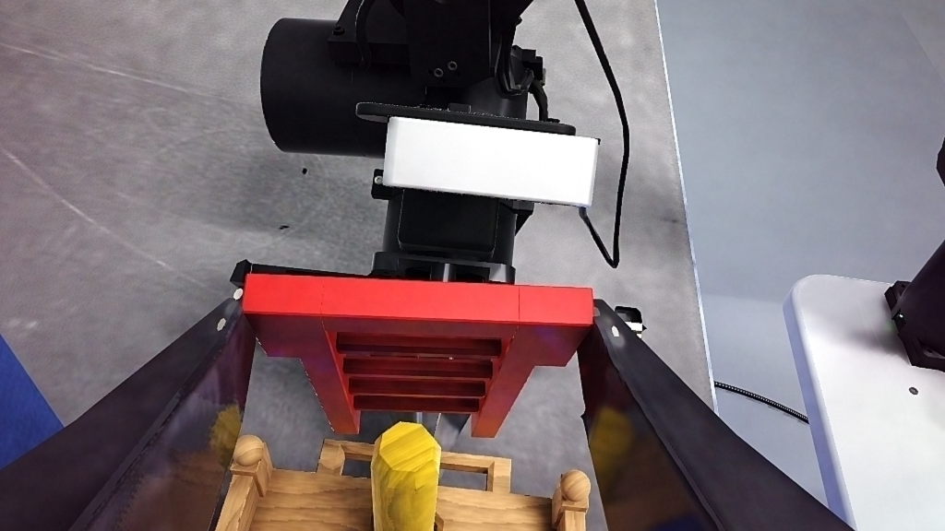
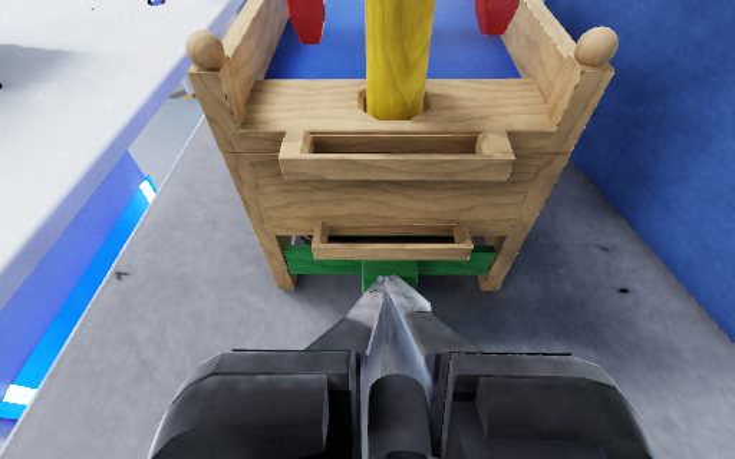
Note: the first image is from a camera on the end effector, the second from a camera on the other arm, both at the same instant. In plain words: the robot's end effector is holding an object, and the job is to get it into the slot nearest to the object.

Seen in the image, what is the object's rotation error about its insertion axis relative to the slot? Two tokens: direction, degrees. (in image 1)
anticlockwise 5

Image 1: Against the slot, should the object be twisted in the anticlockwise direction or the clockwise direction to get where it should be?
clockwise

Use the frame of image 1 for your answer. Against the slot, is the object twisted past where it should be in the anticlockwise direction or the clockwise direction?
anticlockwise

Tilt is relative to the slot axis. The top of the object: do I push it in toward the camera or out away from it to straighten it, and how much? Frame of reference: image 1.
Out away from the camera, 18 degrees
